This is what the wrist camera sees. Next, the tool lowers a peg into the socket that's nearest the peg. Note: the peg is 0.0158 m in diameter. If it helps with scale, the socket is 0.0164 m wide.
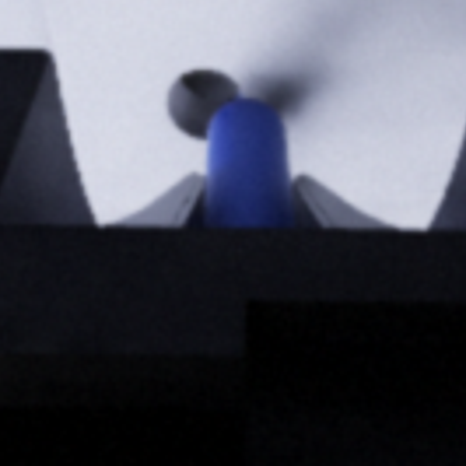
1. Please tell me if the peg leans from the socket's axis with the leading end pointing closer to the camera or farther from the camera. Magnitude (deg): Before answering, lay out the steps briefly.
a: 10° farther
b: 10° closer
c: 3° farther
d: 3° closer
Leading end at [247, 134]
30 mm back along its center line: [249, 224]
If it were straight, that would be at [234, 251]
The difference has a component of 26.4 px closer to the camera
At about 5.05 px/mm, that's 26.4 / 5.05 = 5.2 mm
Its tail end leans asin(5.2 / 30) = 10° that way, so its leading end points farther from the camera
Answer: a
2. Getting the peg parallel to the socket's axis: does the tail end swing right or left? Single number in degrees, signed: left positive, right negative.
+3
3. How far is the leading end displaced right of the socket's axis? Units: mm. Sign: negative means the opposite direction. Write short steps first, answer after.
Leading end at [247, 134], socket at [206, 105]
Gap along the axis ≈ 6.4 mm
Pushed straight in, it lands at [249, 114]
Its miss has a component of 43.5 px right
Scale that way ≈ 4.75 px/mm
Offset = 43.5 / 4.75 = 9.2 mm
Answer: +9.2
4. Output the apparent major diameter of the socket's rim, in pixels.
80
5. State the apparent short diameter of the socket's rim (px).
70
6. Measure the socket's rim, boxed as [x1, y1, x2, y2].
[167, 69, 246, 140]
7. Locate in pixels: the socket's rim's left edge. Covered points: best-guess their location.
[167, 98]
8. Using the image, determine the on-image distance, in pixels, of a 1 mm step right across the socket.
4.7
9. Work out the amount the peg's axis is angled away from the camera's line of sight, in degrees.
27
